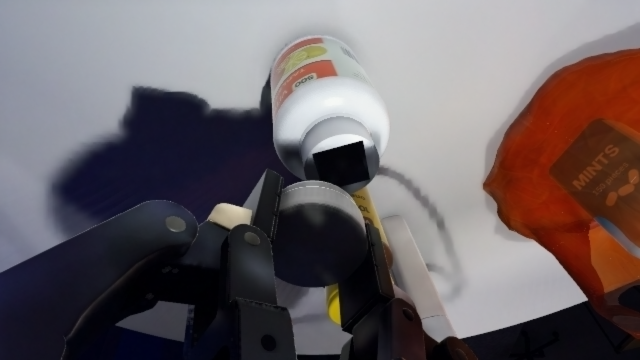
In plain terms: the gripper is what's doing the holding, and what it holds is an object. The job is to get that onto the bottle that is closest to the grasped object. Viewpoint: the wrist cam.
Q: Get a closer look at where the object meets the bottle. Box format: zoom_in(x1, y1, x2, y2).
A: zoom_in(180, 50, 420, 290)
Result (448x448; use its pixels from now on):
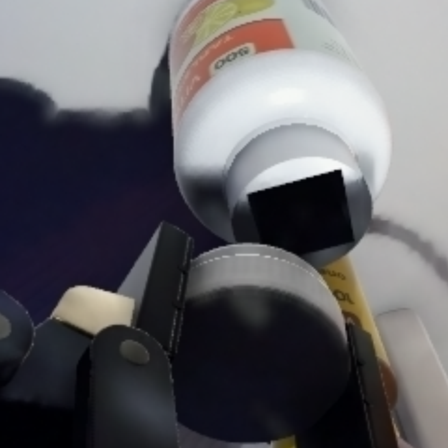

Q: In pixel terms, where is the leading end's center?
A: (248,317)

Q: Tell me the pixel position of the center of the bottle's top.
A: (302,218)

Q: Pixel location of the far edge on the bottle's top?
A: (312,270)

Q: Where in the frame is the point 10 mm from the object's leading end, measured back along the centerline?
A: (247,348)

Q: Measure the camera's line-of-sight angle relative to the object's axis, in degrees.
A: 37

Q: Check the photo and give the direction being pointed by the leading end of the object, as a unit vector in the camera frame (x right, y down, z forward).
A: [0.00, -0.50, 0.87]

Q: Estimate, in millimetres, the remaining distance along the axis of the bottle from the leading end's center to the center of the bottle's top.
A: 17.7 mm

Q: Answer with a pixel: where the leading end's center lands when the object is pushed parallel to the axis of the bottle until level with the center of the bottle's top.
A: (240,263)

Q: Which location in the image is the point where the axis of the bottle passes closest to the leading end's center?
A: (318,270)

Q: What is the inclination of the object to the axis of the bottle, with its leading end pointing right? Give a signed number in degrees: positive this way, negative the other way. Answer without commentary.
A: 6

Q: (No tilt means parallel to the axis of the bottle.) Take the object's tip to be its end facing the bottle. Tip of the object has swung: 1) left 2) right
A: 2

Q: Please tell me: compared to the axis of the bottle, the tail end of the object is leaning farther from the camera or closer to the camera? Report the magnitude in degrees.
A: 10° closer

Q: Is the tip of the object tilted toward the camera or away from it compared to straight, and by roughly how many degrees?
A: Away from the camera, 10°

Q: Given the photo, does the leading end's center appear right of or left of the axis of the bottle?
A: Left

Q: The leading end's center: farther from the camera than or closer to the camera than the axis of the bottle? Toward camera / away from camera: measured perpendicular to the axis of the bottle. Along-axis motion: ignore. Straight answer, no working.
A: Farther

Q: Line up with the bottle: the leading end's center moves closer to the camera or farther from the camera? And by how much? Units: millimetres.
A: 8.8 mm closer
